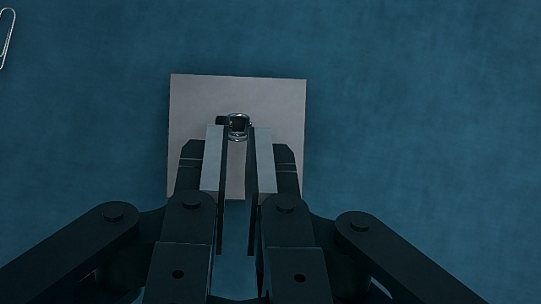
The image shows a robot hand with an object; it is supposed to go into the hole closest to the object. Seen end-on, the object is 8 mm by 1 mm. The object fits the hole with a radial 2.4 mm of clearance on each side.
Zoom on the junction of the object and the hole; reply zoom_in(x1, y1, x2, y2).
zoom_in(180, 70, 280, 170)
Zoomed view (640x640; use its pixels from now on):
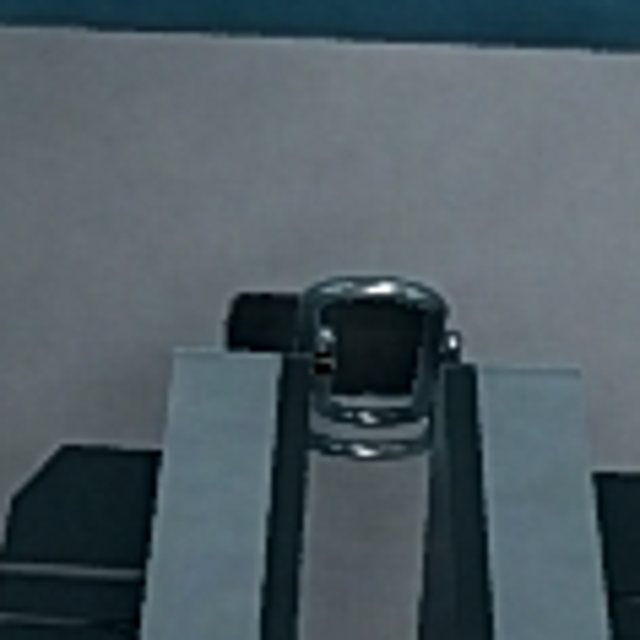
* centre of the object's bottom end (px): [364, 453]
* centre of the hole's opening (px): [334, 346]
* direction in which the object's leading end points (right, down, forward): [-0.08, 0.25, 0.96]

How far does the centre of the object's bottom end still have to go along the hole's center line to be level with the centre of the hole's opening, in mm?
Hard to tell from nearly end-on: roughly 2 to 26 mm. A look from the side would help.
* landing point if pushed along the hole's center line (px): [357, 440]
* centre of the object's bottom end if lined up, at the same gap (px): [339, 349]

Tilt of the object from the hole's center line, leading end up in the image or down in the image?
down

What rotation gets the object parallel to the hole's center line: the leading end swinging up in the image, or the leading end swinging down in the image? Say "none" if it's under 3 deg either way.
up

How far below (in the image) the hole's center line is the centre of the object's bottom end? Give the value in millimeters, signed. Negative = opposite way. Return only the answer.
5

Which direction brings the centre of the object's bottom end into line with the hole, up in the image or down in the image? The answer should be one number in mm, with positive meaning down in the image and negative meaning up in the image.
-5

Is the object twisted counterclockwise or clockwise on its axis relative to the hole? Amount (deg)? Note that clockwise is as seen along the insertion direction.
clockwise, 1 deg
